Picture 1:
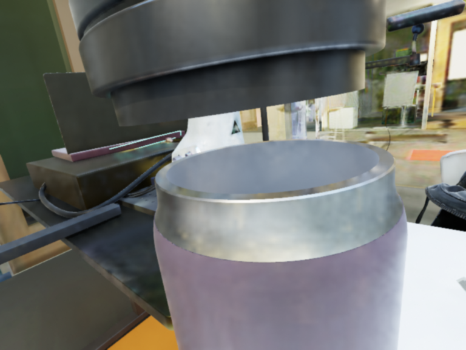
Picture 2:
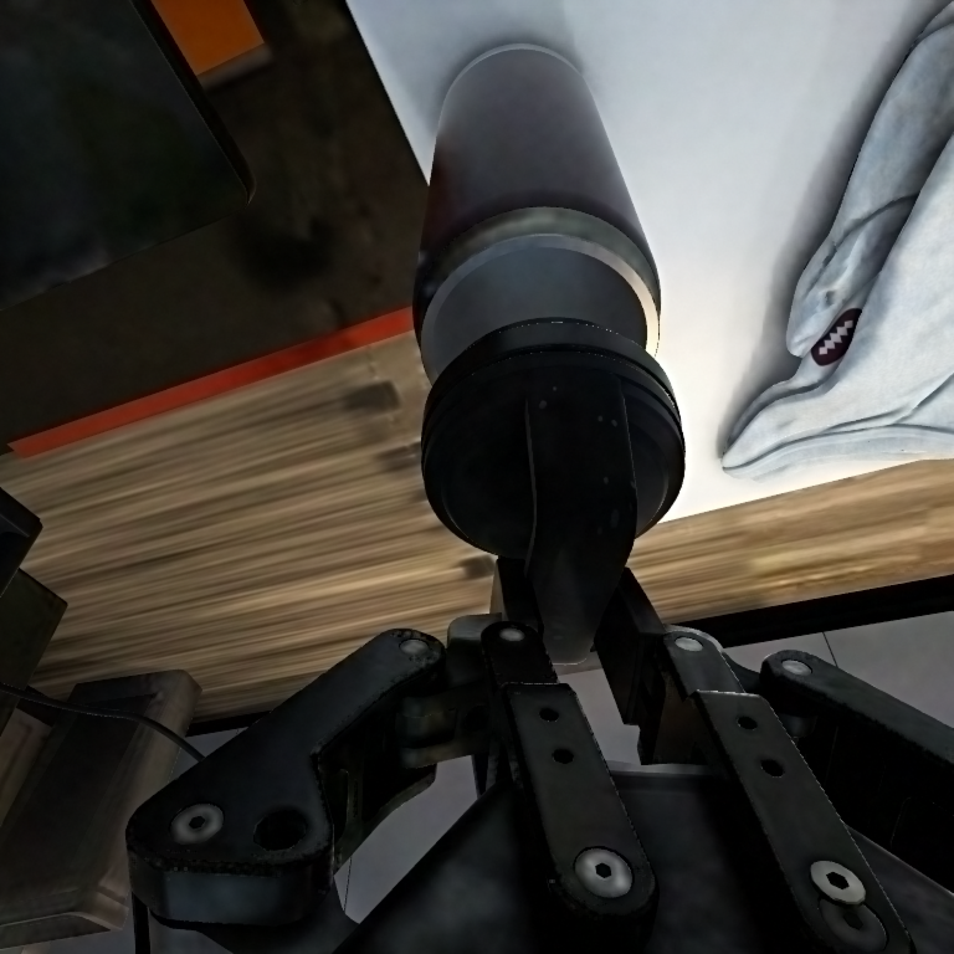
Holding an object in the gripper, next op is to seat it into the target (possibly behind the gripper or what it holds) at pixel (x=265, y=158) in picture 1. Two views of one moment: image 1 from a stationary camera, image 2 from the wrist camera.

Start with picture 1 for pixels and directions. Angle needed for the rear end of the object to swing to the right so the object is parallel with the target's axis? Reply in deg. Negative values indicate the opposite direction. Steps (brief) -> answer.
Leading end at (238, 106)
20 mm back along its center line: (228, 34)
If it were straight, that would be at (230, 34)
The difference has a component of 2.3 px to the left
At about 3.48 px/mm, that's 2.3 / 3.48 = 0.7 mm
Its rear end leans asin(0.7 / 20) = 2° that way, so its leading end points to the right
Final answer: 2
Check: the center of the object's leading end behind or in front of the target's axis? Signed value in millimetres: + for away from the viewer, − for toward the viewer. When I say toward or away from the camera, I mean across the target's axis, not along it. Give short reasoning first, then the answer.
Picture 1: leading end at (238, 106), target at (265, 158)
Picture 2: leading end at (546, 410), target at (538, 349)
Let g be the gap along the axis, d the offset away from picture 1's camera, and s the offset to the right in picture 1
s ≈ -7.5 mm
In picture 1 it looks 16.8 mm out along the axis: 0.97 g + 0.22 d + 0.01 s = 16.8
In picture 2 it looks 0.5 mm across the axis (right is positive): -0.74 d + 0.67 s = 0.5
Solving: g = 19.1 mm, d = -7.5 mm
Final answer: -7.5
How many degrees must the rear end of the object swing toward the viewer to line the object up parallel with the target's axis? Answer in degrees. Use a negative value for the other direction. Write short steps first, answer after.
Leading end at (238, 106)
20 mm back along its center line: (228, 34)
If it were straight, that would be at (230, 34)
The difference has a component of 0.3 px toward the viewer
At about 0.96 px/mm, that's 0.3 / 0.96 = 0.3 mm
Its rear end leans asin(0.3 / 20) = 1° that way, so its leading end points away from the viewer
Final answer: -1
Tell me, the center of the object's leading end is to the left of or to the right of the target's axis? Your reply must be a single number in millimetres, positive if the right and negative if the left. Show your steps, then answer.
Leading end at (238, 106), target at (265, 158)
Gap along the axis ≈ 19.0 mm
Pushed straight in, it lands at (244, 165)
Its miss has a component of 21.9 px to the left
Scale that way ≈ 2.91 px/mm
Offset = 21.9 / 2.91 = 7.5 mm
Final answer: -7.5
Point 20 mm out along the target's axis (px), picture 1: (261, 99)
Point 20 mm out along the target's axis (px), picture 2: (542, 386)
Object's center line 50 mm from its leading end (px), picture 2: (557, 534)
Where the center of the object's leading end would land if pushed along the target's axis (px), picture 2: (542, 375)
